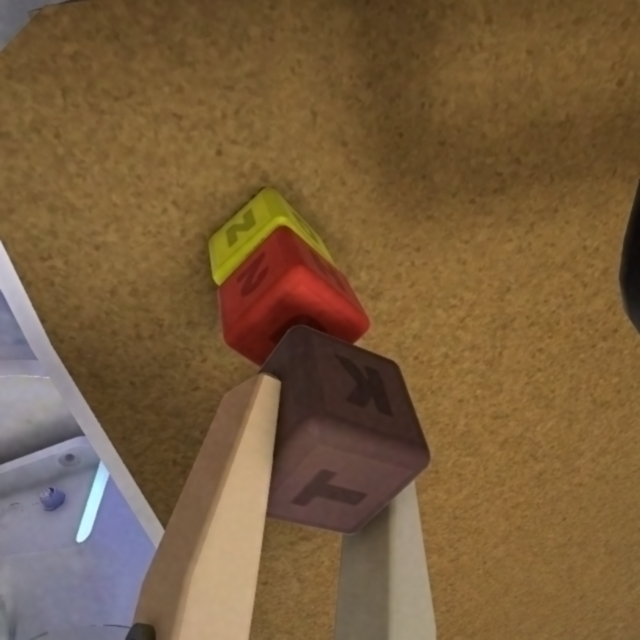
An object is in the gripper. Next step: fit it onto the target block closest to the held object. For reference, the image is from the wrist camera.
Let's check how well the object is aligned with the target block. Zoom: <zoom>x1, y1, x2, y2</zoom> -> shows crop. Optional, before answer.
<zoom>140, 160, 500, 520</zoom>
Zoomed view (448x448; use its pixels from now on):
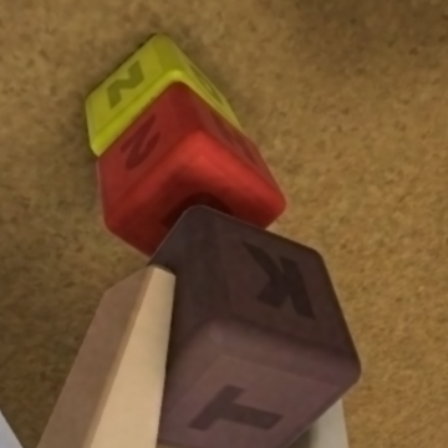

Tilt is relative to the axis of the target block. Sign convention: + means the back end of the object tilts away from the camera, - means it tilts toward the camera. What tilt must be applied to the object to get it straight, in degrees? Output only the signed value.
-5

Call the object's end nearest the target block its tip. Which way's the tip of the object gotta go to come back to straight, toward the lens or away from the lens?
Away

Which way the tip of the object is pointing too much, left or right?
It points too much to the right.

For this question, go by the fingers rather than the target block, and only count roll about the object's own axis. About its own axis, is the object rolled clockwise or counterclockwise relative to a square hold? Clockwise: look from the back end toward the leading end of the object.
Counterclockwise

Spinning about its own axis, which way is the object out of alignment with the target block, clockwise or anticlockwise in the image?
It's out anticlockwise.

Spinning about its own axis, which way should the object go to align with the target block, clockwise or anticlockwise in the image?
It should go clockwise.

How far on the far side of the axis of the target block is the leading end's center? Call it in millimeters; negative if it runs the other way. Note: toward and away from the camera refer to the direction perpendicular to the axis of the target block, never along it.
+1.6

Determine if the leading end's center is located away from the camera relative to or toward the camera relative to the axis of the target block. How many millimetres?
Away, 1.6 mm
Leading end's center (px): (218, 275)
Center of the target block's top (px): (200, 219)
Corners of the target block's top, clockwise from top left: (104, 229), (201, 135), (290, 210), (199, 292)
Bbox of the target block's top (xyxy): [104, 135, 290, 292]
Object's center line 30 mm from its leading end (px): (239, 391)
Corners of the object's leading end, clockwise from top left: (191, 196), (321, 248), (239, 339), (116, 301)
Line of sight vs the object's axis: 46°
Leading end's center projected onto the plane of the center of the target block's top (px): (200, 224)
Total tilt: 8°
